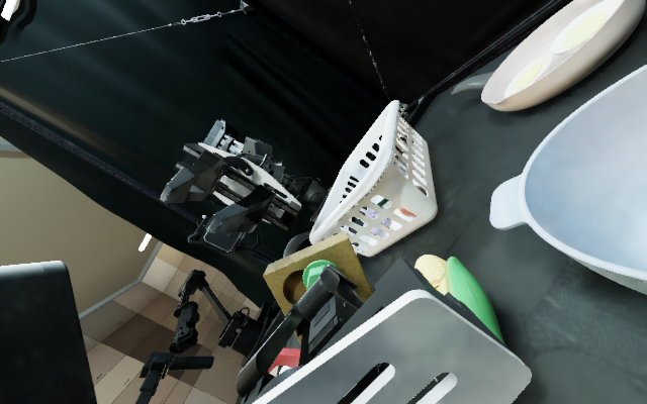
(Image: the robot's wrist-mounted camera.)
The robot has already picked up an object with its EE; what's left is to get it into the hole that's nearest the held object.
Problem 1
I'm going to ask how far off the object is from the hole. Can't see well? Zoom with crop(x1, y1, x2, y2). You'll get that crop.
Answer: crop(250, 190, 390, 330)
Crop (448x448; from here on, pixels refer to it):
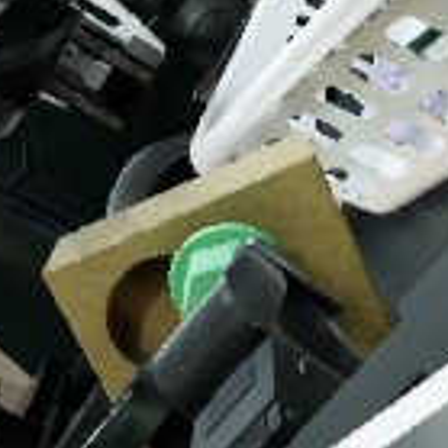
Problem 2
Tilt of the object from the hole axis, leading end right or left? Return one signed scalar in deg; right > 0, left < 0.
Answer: 1.1
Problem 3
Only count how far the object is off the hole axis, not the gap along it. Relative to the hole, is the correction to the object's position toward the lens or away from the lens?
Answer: Away from the lens
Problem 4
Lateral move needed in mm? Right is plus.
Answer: -17 mm
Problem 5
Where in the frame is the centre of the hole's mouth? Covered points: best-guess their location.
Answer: [171, 316]
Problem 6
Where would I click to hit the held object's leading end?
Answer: [230, 277]
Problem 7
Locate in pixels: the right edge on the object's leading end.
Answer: [290, 280]
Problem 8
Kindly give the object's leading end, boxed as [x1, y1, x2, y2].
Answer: [170, 223, 290, 328]
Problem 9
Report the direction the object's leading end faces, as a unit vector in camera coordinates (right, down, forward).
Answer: [0.00, -0.24, 0.97]
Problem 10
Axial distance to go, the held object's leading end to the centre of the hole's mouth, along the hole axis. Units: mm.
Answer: 5 mm
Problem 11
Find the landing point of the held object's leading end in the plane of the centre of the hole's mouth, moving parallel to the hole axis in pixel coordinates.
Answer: [230, 268]
